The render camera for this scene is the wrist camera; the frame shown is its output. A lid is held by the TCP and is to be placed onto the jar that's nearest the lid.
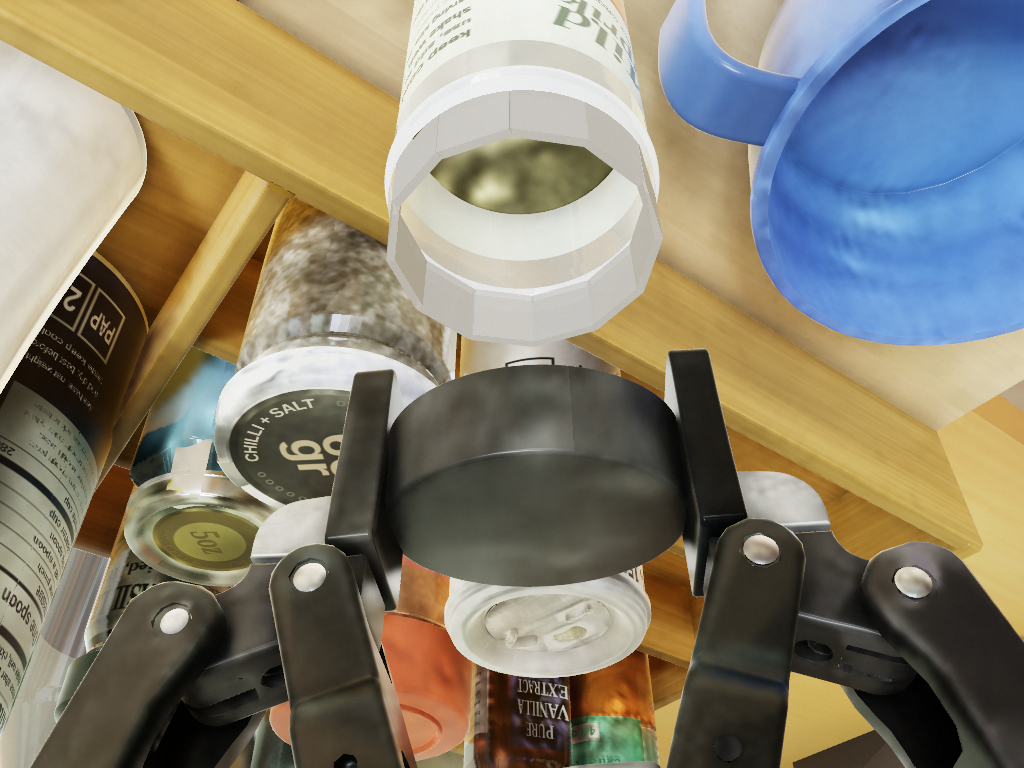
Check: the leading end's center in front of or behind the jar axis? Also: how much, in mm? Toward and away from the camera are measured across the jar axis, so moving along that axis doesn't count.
behind, 29.9 mm
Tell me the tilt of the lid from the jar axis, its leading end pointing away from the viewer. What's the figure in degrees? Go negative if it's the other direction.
-8
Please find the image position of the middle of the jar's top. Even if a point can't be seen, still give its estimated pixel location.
[523, 249]
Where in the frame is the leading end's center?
[533, 448]
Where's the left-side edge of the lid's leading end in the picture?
[387, 454]
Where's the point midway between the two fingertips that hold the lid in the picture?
[531, 386]
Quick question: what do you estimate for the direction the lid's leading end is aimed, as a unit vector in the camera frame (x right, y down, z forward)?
[-0.02, -0.82, 0.57]
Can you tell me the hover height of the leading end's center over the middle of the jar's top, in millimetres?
17.9 mm
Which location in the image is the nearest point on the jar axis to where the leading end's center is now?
[525, 325]
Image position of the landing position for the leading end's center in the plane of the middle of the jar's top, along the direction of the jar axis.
[531, 373]
